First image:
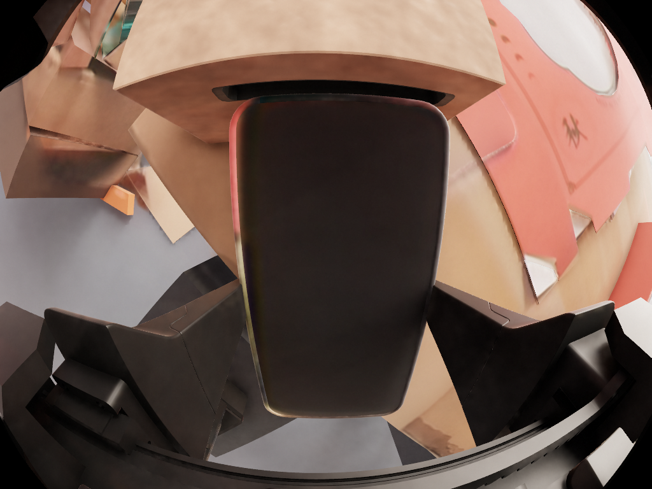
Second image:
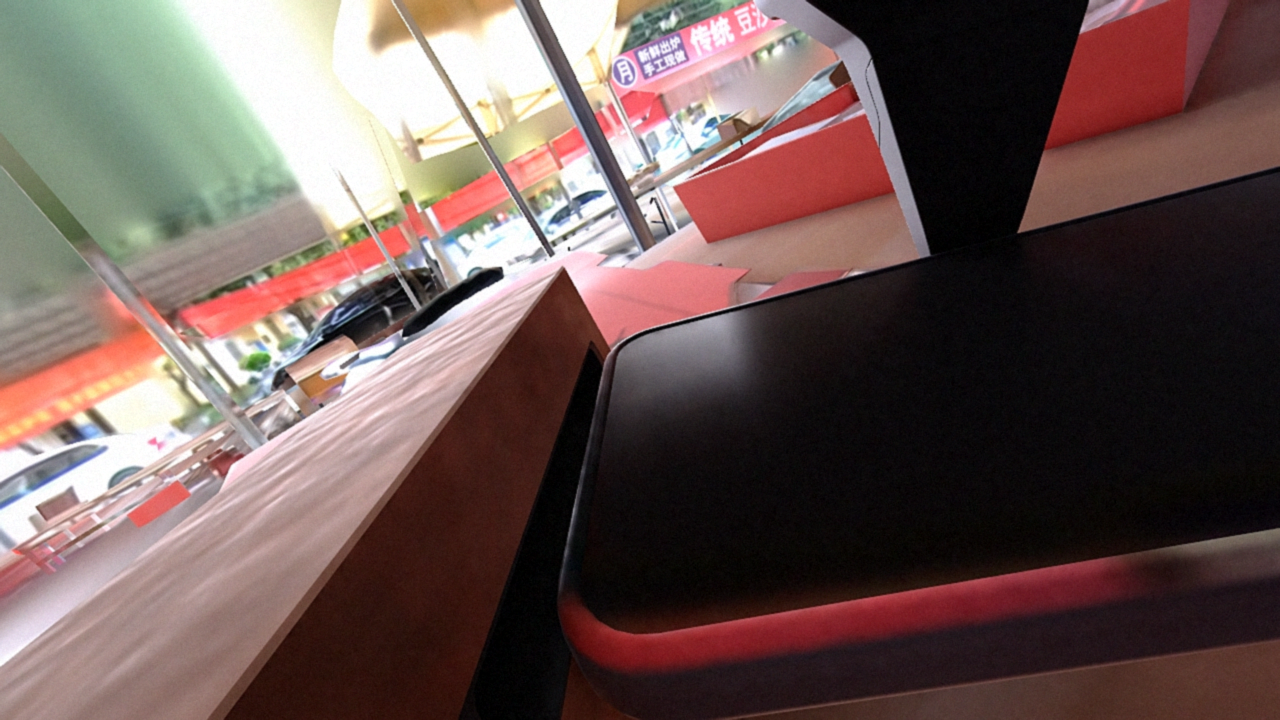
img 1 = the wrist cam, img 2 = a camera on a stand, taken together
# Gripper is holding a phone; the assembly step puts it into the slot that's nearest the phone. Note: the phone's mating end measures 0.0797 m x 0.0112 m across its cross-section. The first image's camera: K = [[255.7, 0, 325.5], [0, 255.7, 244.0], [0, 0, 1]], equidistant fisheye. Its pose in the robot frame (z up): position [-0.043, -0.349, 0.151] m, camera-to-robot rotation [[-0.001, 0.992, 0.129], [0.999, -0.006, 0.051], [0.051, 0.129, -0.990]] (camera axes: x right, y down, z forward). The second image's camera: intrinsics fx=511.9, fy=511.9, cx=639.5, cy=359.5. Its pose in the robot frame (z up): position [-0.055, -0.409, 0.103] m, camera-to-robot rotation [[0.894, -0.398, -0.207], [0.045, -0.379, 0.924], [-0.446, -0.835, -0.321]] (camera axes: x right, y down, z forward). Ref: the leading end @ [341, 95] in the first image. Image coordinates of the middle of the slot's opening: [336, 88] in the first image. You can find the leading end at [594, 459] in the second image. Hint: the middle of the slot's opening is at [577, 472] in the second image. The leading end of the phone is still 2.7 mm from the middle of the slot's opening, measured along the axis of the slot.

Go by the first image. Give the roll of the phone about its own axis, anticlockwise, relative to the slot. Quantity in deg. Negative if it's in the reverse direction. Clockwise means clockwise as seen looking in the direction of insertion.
2

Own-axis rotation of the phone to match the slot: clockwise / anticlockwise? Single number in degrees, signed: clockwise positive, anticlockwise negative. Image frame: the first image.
2

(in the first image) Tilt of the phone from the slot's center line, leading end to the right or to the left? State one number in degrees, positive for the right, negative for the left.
1

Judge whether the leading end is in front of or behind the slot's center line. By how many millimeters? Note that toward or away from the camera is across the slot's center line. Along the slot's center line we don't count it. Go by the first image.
Behind, 0.2 mm

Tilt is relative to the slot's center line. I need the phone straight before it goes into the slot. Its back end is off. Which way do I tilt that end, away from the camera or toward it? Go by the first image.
Toward the camera.

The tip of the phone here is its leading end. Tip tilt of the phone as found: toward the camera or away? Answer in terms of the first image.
As found, the tip is tilted 11° toward the camera.
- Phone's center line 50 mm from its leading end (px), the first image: [339, 231]
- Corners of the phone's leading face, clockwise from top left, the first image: [244, 95], [436, 100], [425, 106], [252, 102]
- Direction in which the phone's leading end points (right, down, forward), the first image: [0.01, -0.95, -0.31]
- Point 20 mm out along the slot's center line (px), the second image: [692, 425]
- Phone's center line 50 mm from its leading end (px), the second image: [914, 388]
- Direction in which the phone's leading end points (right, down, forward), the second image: [-0.96, 0.24, 0.14]
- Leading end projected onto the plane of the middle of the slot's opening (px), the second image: [579, 465]
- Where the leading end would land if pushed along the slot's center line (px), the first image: [341, 89]

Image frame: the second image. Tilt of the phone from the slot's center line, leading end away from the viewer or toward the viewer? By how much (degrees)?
Toward, 5°

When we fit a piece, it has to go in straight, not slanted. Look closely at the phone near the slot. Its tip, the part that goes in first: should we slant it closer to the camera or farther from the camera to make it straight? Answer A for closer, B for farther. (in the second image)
B
